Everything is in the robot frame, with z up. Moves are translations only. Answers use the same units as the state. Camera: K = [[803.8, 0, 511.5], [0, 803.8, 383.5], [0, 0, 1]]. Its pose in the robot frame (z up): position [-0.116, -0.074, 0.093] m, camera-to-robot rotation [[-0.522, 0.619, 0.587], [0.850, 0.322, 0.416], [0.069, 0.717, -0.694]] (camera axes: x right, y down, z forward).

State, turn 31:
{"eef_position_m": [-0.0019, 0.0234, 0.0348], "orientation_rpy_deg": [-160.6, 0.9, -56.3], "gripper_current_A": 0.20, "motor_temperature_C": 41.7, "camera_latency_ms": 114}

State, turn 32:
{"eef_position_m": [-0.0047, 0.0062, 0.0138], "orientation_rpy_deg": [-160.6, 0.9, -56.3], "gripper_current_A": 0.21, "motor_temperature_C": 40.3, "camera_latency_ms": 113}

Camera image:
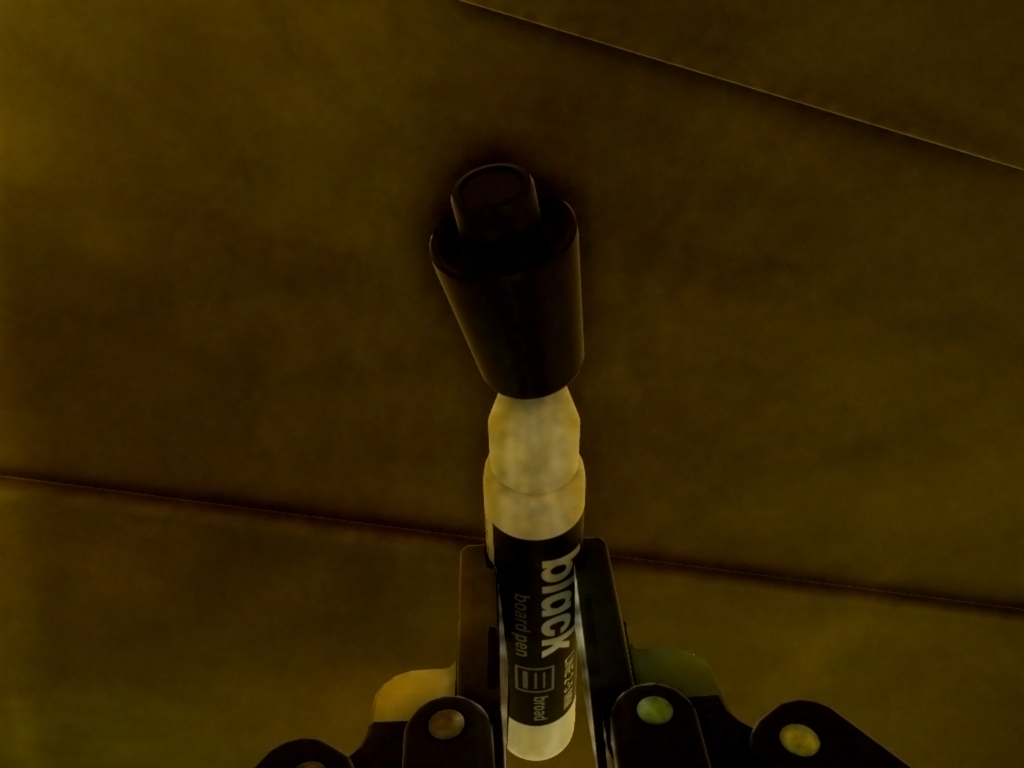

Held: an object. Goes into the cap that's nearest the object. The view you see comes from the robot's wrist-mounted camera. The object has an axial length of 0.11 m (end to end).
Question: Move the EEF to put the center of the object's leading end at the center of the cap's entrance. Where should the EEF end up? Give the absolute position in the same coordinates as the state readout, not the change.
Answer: [-0.0066, 0.0048, 0.0134]
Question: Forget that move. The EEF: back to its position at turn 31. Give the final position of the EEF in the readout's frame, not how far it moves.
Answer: [-0.0019, 0.0234, 0.0348]
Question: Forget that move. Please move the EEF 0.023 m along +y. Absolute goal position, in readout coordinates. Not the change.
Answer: [-0.0047, 0.0292, 0.0138]
